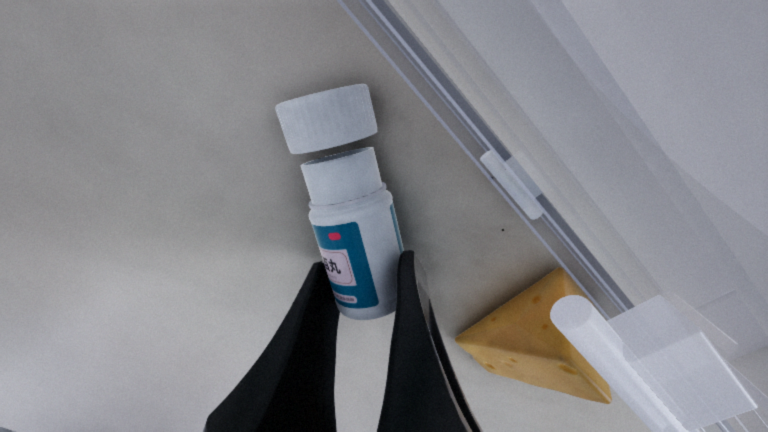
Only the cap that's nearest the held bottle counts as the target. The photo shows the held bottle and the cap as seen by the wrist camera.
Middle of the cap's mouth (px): x=334, y=141
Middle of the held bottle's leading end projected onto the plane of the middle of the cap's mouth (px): x=333, y=141

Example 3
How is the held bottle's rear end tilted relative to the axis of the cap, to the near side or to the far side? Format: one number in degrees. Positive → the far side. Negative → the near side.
-4

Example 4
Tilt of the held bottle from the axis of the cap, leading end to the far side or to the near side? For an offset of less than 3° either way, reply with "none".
Far side

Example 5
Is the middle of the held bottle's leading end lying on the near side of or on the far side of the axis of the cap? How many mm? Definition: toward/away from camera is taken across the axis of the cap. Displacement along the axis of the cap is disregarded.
Hard to tell from this view: probably between 12 mm to the near side and 5 mm to the far side. A closer look or another angle would help.
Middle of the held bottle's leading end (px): x=337, y=156
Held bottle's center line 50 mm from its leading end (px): x=366, y=263
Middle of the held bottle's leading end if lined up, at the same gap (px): x=338, y=156

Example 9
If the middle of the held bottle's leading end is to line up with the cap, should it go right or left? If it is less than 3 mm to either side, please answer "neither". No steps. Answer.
neither
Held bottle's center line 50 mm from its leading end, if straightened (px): x=366, y=259
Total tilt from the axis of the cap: 4°
